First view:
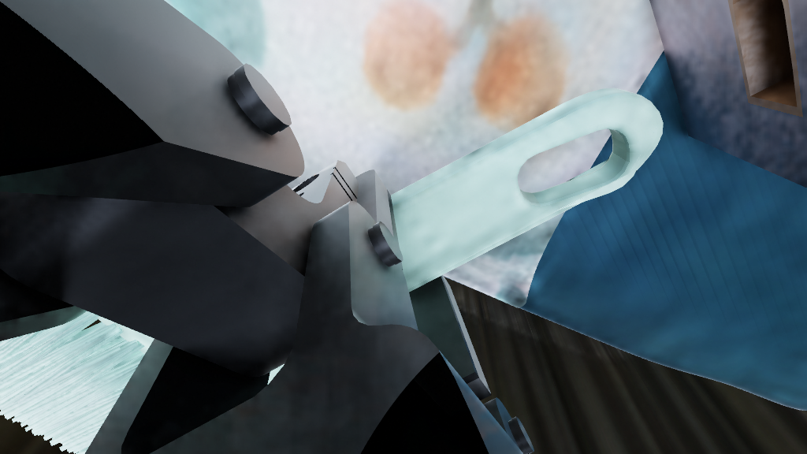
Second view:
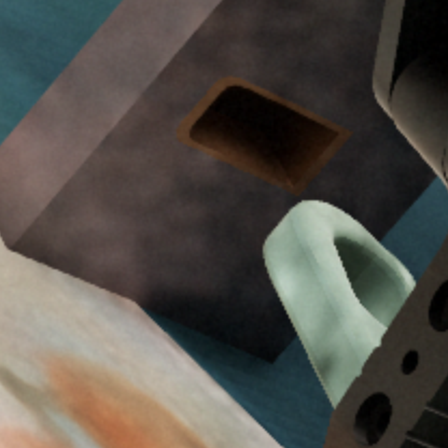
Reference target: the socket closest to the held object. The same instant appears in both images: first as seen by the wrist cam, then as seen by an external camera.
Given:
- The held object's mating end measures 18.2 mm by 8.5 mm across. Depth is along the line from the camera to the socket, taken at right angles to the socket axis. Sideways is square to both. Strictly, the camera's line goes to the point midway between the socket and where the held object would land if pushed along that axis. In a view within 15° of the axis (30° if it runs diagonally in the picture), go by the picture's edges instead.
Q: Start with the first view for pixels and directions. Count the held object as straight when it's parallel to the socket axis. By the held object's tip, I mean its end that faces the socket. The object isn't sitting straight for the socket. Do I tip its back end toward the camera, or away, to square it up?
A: Away
